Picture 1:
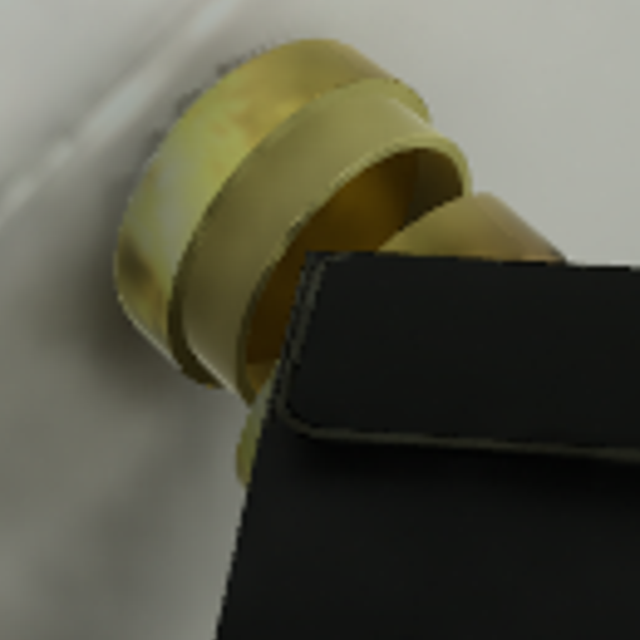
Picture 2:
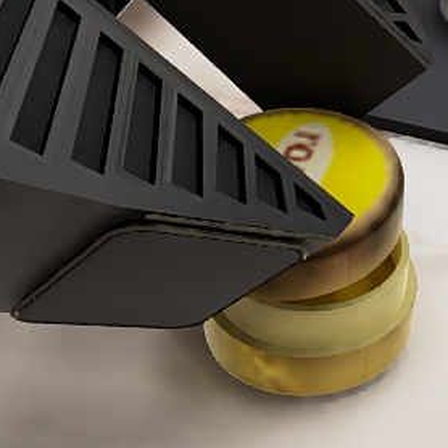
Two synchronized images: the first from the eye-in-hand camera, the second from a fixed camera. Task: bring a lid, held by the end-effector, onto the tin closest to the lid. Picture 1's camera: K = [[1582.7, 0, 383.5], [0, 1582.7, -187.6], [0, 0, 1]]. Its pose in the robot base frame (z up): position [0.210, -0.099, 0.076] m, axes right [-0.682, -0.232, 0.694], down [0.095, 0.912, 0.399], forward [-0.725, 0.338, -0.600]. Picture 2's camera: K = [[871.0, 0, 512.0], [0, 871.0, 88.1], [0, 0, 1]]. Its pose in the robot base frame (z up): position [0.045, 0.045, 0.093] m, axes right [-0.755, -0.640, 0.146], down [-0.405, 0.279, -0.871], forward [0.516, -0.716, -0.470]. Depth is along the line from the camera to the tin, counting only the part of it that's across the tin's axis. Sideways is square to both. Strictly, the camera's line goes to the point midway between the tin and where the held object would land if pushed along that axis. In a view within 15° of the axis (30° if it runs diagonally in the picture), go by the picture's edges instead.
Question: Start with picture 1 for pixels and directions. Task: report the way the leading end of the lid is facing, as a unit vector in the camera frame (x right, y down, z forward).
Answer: [-0.69, -0.51, 0.52]

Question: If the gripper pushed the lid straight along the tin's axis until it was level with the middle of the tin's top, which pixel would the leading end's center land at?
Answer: [338, 308]

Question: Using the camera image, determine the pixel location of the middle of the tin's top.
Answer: [361, 278]

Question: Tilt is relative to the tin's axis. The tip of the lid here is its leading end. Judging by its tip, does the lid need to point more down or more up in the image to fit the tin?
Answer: down

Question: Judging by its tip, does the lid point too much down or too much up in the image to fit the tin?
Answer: up

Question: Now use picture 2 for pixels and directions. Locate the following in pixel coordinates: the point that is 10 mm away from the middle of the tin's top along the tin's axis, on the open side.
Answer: [317, 186]

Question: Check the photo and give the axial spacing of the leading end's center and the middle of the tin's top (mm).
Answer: 5.0 mm

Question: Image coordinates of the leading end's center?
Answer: [294, 215]

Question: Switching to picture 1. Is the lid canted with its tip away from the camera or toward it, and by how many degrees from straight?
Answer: Tip toward the camera, 7°

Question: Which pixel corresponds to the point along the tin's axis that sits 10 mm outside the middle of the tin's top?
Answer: [448, 351]

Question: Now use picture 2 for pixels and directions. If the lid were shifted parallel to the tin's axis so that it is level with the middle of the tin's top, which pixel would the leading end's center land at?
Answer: [293, 244]

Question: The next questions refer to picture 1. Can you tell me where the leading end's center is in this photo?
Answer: [380, 344]

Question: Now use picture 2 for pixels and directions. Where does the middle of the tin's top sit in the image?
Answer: [314, 244]
